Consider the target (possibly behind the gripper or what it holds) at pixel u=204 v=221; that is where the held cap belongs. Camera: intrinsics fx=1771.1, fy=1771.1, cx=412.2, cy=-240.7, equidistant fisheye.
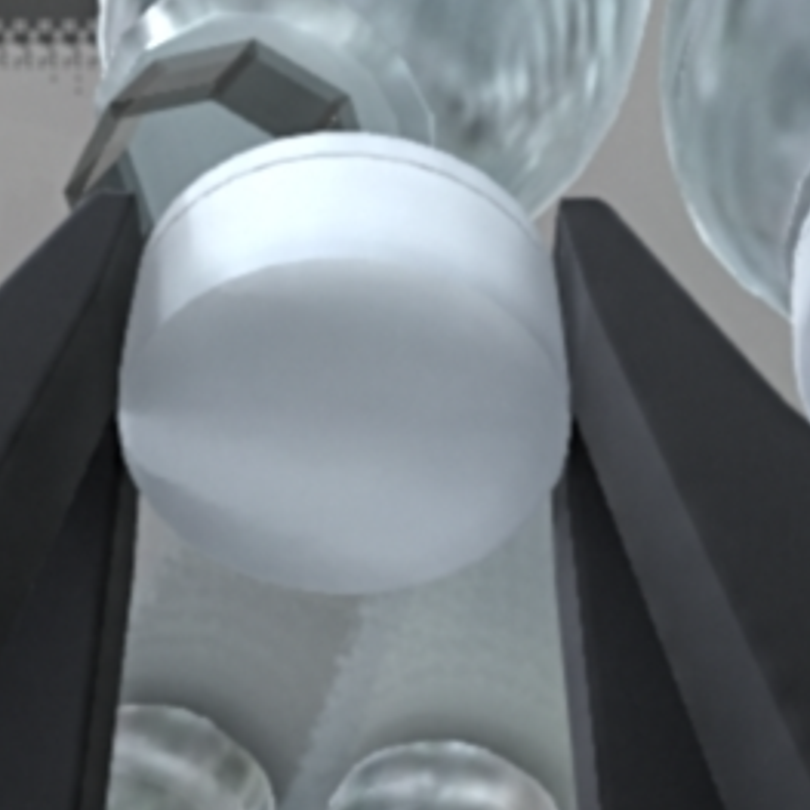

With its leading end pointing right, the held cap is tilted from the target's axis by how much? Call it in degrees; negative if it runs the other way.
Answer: -13
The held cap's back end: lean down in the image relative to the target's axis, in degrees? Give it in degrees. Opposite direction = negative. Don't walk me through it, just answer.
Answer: 8
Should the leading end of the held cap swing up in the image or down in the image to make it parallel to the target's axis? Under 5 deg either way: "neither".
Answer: down
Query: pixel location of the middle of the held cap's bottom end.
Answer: x=347, y=308
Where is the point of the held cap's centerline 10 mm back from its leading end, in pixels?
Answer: x=344, y=400
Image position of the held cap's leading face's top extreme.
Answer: x=343, y=127
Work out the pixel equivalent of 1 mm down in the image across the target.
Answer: 11.8
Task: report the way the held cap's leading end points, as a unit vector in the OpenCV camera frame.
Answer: [-0.02, -0.31, 0.95]
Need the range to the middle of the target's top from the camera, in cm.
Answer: 13.7 cm
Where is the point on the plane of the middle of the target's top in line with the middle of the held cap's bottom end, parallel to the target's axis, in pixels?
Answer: x=389, y=227
